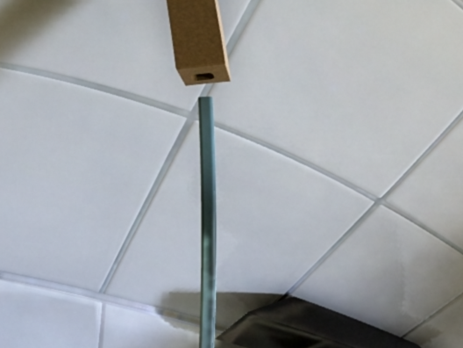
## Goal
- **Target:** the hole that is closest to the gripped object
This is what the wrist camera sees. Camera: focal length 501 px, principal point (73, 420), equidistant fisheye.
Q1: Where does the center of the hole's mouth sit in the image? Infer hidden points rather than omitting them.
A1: (202, 76)
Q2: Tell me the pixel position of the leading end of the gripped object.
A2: (205, 98)
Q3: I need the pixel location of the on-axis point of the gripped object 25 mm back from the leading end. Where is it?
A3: (208, 175)
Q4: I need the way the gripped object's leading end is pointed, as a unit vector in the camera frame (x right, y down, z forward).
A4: [0.00, -0.97, -0.24]
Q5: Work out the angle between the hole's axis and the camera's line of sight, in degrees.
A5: 66
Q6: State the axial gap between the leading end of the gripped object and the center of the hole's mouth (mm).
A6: 7.5
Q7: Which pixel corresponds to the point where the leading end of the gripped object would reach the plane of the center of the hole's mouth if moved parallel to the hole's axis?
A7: (202, 76)
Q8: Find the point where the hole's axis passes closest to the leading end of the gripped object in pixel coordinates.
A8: (205, 98)
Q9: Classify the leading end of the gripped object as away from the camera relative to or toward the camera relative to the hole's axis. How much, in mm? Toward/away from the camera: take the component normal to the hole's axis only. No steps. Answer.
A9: 0.1 mm toward
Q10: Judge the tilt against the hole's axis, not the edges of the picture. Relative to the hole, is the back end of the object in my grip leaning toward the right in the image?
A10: No
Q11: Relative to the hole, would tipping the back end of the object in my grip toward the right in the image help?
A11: Yes
